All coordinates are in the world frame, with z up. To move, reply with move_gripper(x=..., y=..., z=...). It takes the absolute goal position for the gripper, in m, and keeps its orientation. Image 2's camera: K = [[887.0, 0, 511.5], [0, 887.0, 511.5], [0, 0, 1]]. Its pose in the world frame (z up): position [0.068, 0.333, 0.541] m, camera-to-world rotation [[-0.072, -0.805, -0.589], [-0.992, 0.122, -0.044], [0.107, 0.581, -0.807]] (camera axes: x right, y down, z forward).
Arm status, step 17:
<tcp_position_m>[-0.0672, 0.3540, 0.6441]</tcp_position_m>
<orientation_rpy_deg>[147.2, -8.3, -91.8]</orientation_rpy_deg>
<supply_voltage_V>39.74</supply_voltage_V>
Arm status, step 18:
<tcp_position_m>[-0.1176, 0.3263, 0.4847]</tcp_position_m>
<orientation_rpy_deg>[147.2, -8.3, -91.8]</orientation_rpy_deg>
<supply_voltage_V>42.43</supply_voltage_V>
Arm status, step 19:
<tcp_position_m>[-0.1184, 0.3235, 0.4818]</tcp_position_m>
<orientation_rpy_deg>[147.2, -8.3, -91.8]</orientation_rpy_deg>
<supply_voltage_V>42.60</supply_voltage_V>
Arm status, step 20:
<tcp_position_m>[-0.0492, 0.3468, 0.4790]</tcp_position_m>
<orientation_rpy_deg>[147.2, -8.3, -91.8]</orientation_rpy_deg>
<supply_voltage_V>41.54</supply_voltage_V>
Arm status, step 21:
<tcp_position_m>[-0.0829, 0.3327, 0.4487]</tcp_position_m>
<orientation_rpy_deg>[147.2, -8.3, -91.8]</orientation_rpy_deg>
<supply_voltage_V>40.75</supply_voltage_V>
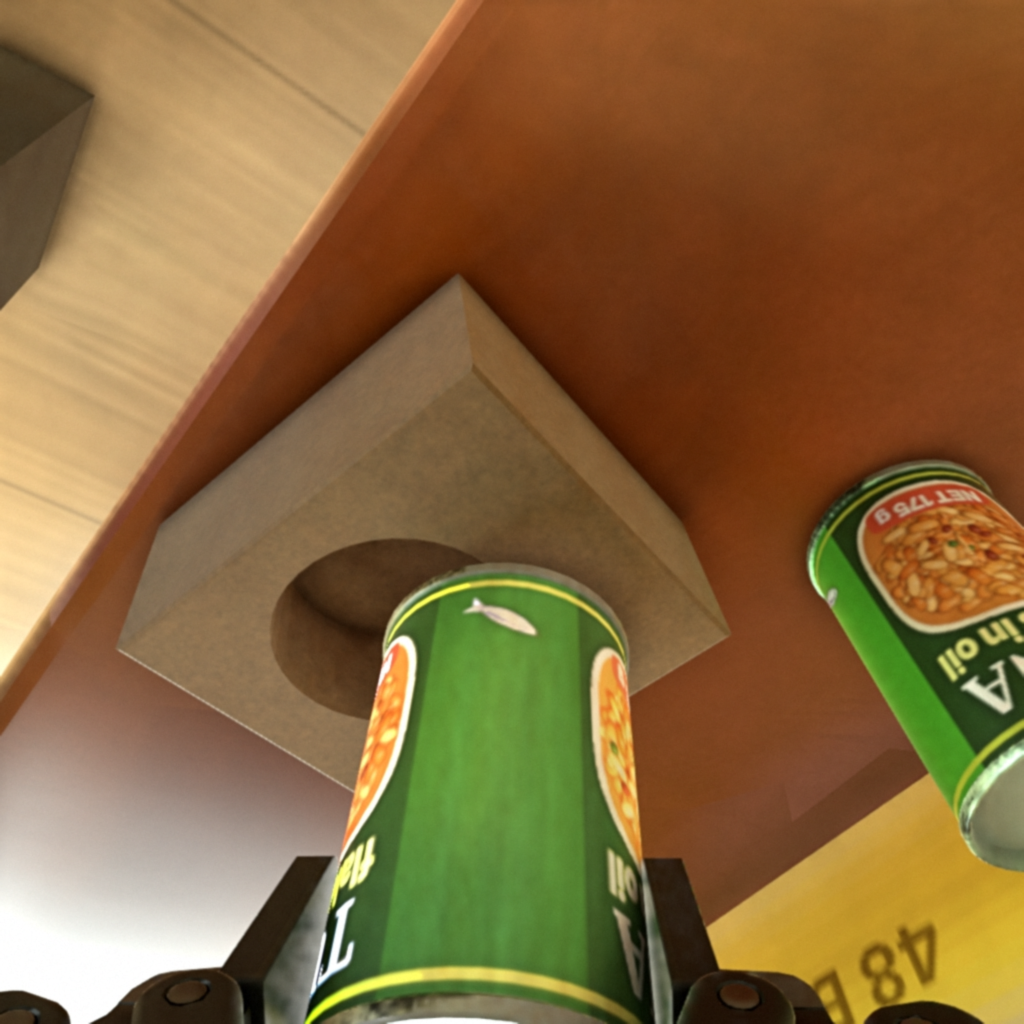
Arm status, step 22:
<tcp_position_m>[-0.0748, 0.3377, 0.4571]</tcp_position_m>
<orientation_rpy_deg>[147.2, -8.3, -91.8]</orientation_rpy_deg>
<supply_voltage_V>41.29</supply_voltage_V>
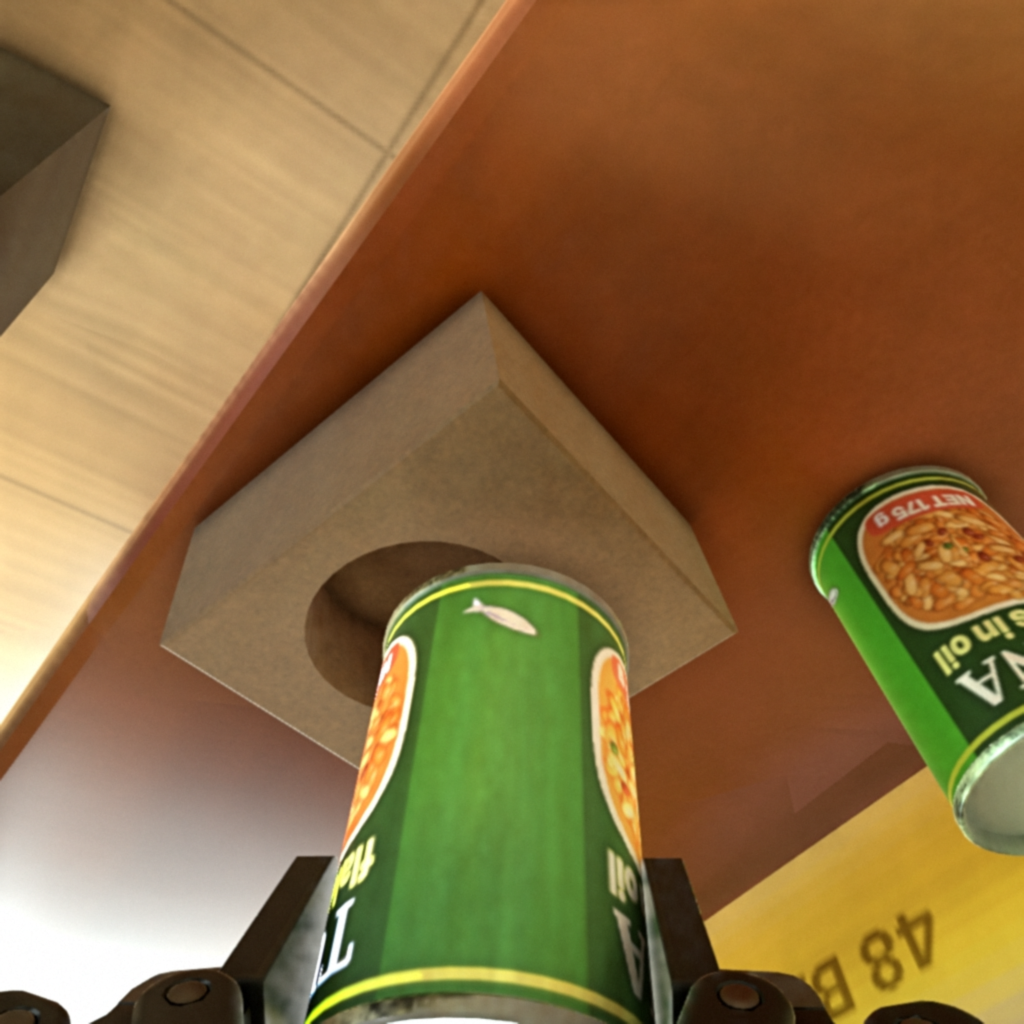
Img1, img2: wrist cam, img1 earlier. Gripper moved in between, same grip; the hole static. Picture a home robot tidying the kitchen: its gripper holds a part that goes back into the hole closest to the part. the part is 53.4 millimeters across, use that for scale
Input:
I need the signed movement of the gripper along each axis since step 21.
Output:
[0.0081, 0.0050, 0.0084]

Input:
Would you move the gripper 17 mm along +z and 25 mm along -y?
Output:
move_gripper(x=-0.0748, y=0.3127, z=0.4741)
